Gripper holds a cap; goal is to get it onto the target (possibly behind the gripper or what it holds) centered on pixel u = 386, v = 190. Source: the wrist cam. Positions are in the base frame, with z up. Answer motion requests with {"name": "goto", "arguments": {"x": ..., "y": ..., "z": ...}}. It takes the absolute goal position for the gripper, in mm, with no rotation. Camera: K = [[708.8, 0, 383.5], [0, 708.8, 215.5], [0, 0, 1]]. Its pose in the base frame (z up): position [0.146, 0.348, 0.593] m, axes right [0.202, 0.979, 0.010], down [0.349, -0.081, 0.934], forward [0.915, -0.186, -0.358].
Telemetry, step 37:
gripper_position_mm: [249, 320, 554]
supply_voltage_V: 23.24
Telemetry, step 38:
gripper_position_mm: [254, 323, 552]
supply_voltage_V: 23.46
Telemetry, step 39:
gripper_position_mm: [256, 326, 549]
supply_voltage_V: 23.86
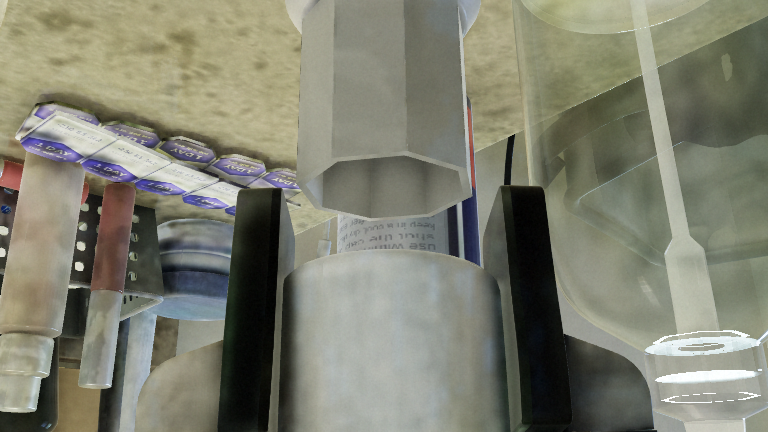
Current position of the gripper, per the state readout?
[256, 326, 549]

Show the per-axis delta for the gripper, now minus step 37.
[7, 6, -5]

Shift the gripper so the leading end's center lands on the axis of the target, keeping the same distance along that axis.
{"name": "goto", "arguments": {"x": 254, "y": 326, "z": 549}}

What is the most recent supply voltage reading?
23.86 V
